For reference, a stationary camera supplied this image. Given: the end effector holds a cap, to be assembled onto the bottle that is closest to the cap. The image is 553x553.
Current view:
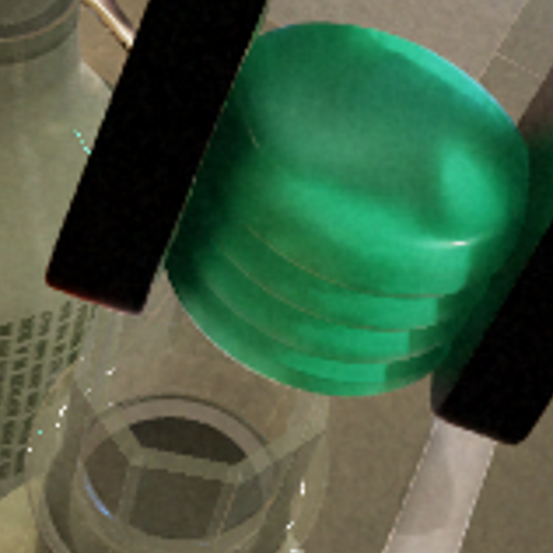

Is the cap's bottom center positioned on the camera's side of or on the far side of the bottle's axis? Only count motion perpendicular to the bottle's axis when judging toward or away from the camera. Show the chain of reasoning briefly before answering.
Bottom at (314, 269), bottle at (212, 358)
Gap along the axis ≈ 2.7 mm
Pushed straight on, it lands at (307, 288)
Its miss has a component of 95.4 px away from the camera
Scale that way ≈ 10.62 px/mm
Offset = 95.4 / 10.62 = 9.0 mm
=> Far side
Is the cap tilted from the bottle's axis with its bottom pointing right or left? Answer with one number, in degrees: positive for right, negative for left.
-5
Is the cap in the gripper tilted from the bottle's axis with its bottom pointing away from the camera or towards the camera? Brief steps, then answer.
Bottom at (314, 269)
10 mm back along its center line: (357, 185)
If it were straight, that would be at (343, 194)
The difference has a component of 14.4 px away from the camera
At about 9.83 px/mm, that's 14.4 / 9.83 = 1.5 mm
Its top leans asin(1.5 / 10) = 9° that way, so its bottom points towards the camera
=> Towards
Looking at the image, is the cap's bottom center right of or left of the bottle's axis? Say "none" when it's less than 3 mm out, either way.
Right
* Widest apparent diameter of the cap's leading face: 317 px
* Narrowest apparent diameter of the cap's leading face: 226 px
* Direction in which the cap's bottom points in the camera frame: [-0.39, 0.75, 0.53]
